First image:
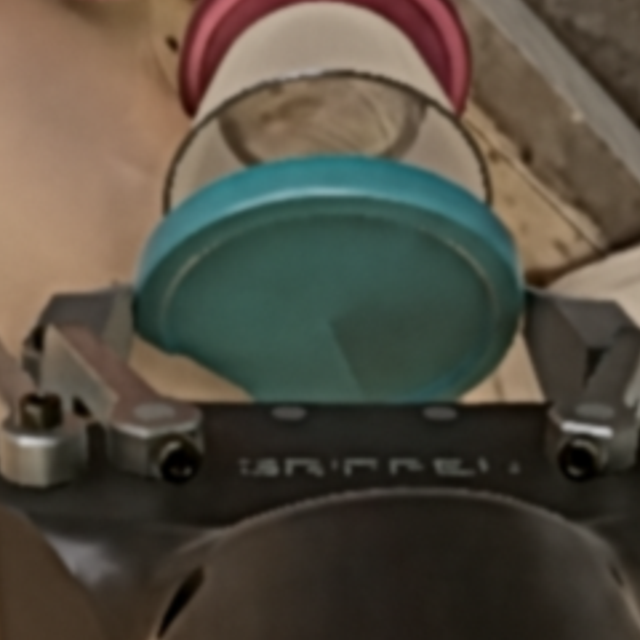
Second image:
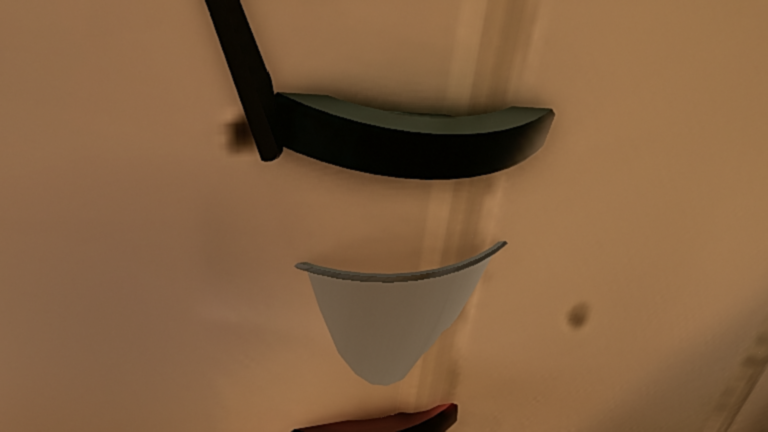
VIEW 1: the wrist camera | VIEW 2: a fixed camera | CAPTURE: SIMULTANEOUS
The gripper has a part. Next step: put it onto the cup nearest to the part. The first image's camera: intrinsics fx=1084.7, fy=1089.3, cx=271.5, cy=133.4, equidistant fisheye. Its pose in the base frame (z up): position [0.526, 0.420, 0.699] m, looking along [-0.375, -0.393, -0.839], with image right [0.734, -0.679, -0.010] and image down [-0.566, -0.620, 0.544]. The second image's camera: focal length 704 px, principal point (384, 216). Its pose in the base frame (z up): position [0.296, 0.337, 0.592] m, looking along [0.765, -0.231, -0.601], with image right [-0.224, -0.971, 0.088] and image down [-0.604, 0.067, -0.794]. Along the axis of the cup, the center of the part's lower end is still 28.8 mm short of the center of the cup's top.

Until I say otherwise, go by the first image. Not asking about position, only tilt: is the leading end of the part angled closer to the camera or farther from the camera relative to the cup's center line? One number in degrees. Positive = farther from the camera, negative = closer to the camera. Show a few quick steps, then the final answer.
If it were straight, the part would be seen about 42° from end-on
It's seen about 50° from end-on
Its rear end leans 50 - 42 = 8° farther from the camera, so its leading end points closer to the camera
=> -8
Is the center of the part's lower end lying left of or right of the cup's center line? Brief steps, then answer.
Leading end at (327, 298), cup at (328, 216)
Gap along the axis ≈ 28.8 mm
Pushed straight on, it lands at (324, 214)
Its miss has a component of 4.1 px left
Scale that way ≈ 4.35 px/mm
Offset = 4.1 / 4.35 = 0.9 mm
=> left
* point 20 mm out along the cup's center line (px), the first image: (331, 273)
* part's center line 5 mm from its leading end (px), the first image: (328, 316)
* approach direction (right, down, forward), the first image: [0.01, -0.54, 0.84]
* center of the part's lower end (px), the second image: (374, 57)
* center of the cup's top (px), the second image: (369, 169)
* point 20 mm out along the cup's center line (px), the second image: (376, 93)
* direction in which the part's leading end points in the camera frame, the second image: [-0.22, 0.73, 0.64]
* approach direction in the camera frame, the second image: [-0.09, 0.79, 0.60]
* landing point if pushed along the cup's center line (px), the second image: (365, 169)
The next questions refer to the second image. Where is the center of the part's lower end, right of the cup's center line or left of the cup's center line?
left
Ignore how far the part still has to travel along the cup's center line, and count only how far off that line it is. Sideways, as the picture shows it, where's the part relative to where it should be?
Too far left
